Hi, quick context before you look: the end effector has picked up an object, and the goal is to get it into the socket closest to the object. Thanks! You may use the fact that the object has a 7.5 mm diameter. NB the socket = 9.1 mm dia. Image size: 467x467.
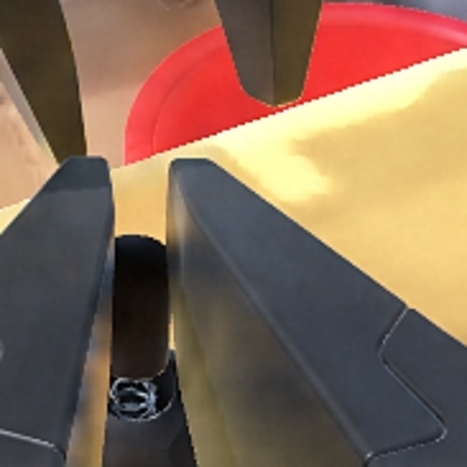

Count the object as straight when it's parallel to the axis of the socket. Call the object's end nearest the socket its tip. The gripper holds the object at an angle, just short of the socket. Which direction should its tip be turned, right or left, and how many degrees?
Right, 4 degrees
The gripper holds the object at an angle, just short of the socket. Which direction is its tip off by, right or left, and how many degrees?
Left, 4 degrees
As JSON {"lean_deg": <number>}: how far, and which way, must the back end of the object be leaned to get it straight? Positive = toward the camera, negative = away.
{"lean_deg": 20}
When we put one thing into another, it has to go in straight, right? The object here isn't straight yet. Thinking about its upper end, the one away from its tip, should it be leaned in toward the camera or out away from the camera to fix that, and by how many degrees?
In toward the camera, 20 degrees.
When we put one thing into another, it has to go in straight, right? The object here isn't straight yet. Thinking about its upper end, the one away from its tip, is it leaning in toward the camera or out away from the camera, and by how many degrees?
Out away from the camera, 20 degrees.
